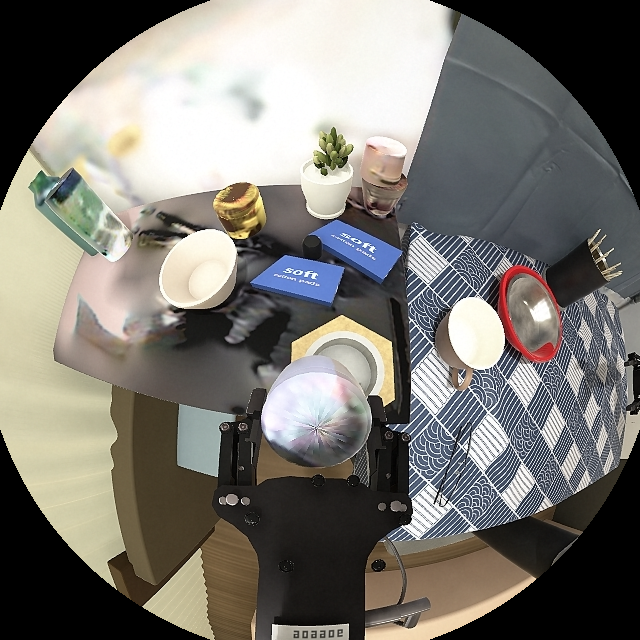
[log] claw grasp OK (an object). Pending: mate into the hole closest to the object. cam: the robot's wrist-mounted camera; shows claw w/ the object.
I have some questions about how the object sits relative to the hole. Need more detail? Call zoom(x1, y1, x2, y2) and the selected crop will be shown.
zoom(230, 310, 420, 500)
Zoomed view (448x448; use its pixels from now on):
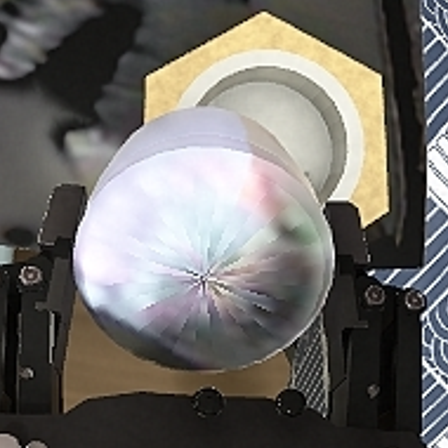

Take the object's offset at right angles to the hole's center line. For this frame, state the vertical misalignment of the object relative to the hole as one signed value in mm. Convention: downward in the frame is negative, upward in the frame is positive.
-20.9 mm

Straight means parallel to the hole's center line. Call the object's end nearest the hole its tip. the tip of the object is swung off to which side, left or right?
left

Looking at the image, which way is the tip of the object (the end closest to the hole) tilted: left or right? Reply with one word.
left

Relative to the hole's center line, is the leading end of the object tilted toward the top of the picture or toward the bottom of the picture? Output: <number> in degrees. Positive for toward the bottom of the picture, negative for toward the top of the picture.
-20

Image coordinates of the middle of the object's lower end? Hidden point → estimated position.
(202, 201)

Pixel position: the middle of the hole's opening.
(267, 145)

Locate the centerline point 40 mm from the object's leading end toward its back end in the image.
(203, 259)

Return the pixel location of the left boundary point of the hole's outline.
(184, 146)

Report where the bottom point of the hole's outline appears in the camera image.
(268, 227)

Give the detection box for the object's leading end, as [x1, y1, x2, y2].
[105, 107, 299, 285]

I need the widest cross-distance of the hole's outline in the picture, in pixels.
163 px

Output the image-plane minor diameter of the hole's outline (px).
160 px

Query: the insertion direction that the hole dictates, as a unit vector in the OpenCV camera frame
[0.00, 0.31, 0.95]

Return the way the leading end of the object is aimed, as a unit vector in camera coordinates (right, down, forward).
[-0.02, -0.03, 1.00]

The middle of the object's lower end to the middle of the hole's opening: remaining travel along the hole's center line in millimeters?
Hard to tell when looking along the axis: roughly 19 to 41 mm. A look from the side would settle it.

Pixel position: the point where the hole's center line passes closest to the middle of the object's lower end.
(278, 134)

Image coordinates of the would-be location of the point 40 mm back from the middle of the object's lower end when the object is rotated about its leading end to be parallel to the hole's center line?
(198, 203)

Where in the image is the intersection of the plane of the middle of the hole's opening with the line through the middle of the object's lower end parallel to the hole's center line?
(204, 200)

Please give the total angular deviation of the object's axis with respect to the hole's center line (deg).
20°
